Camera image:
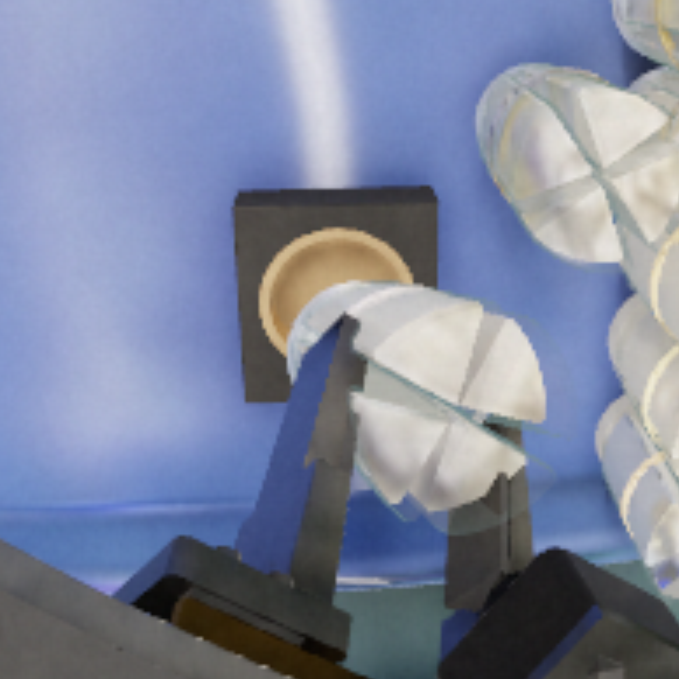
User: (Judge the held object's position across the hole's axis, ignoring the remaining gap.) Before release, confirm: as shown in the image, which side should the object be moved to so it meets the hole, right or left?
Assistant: Left
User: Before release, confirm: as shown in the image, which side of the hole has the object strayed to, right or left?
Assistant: Right
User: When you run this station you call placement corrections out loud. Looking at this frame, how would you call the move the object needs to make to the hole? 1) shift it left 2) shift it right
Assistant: 1
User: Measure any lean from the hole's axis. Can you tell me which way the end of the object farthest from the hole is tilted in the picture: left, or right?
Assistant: Right
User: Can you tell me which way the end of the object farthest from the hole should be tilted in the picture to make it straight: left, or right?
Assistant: Left
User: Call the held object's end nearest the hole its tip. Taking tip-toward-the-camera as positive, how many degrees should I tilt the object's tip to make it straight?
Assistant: 14 degrees
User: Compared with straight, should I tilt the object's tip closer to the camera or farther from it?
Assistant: Closer to the camera.
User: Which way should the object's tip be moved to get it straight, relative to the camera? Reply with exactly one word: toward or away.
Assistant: toward
